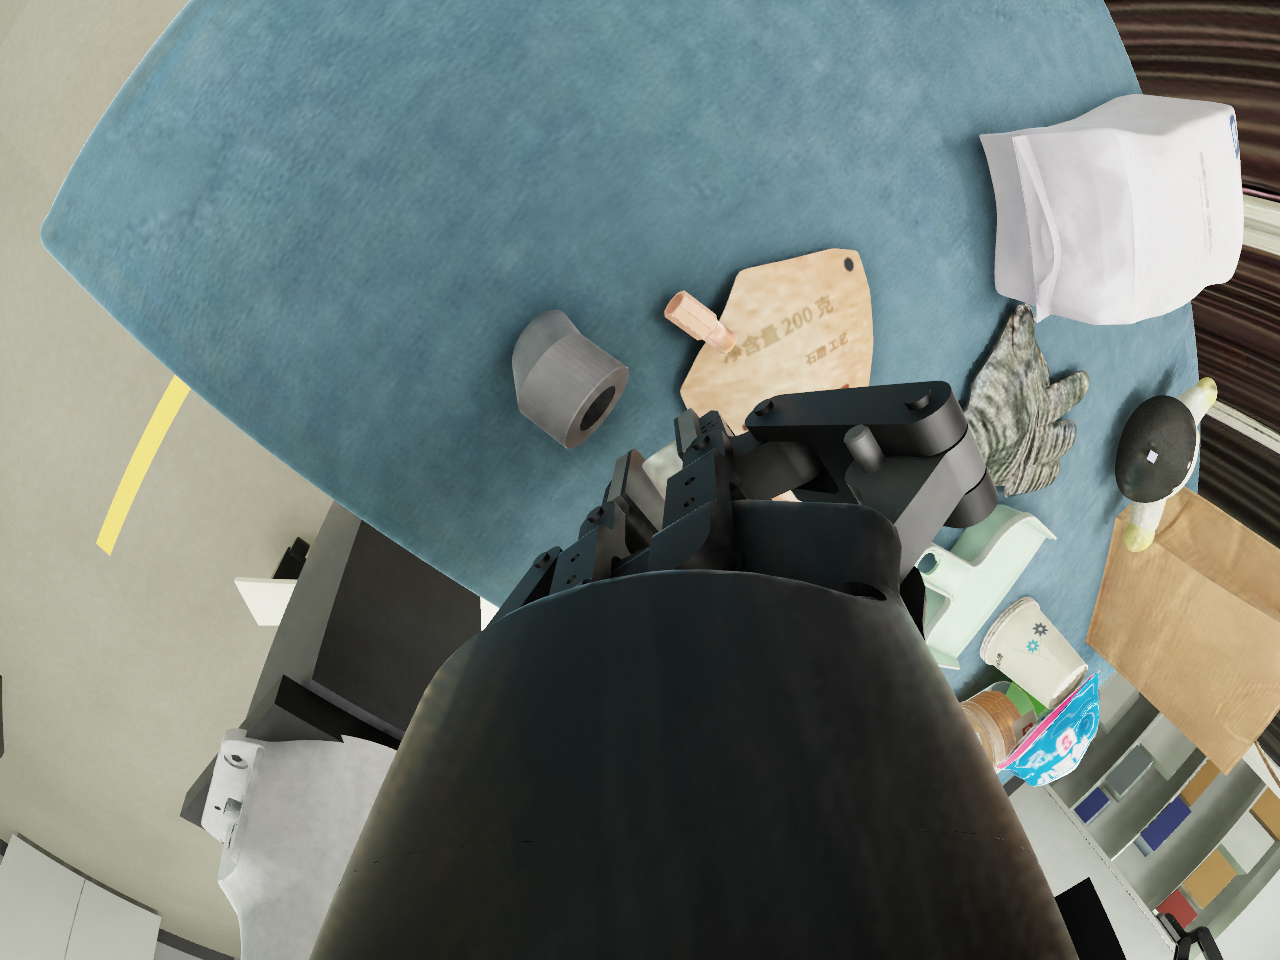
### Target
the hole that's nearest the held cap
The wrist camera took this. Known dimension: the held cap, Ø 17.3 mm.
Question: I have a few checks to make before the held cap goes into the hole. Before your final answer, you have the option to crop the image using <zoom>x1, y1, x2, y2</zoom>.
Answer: <zoom>520, 330, 700, 510</zoom>
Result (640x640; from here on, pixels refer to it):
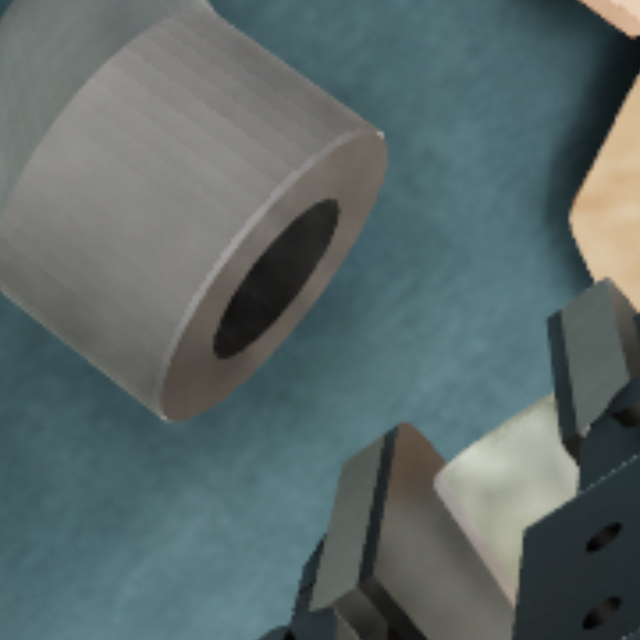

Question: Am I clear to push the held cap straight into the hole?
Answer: Not yet. Swing the held cap's rear end 18.9 degrees toward the top of the picture and 3.8 degrees toward the viewer, pivoting on its leading end. Move the held cap 2.0 mm toward the bottom of the picture. Then slide it straight in.

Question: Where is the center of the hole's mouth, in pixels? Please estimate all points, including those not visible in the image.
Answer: x=277, y=279

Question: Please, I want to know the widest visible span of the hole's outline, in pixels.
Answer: 197

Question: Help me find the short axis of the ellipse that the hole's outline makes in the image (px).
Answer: 53

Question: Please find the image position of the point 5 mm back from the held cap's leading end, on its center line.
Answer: x=539, y=472

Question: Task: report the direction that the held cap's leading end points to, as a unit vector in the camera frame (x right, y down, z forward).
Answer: [-0.55, -0.83, 0.05]

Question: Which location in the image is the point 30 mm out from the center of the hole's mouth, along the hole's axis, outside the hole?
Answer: x=533, y=474

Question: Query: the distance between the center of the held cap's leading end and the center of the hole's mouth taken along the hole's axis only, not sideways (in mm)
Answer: 25.6

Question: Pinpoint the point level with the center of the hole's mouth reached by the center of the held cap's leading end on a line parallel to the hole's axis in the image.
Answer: x=290, y=262

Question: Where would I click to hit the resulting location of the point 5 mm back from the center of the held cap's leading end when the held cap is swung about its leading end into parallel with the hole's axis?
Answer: x=552, y=460
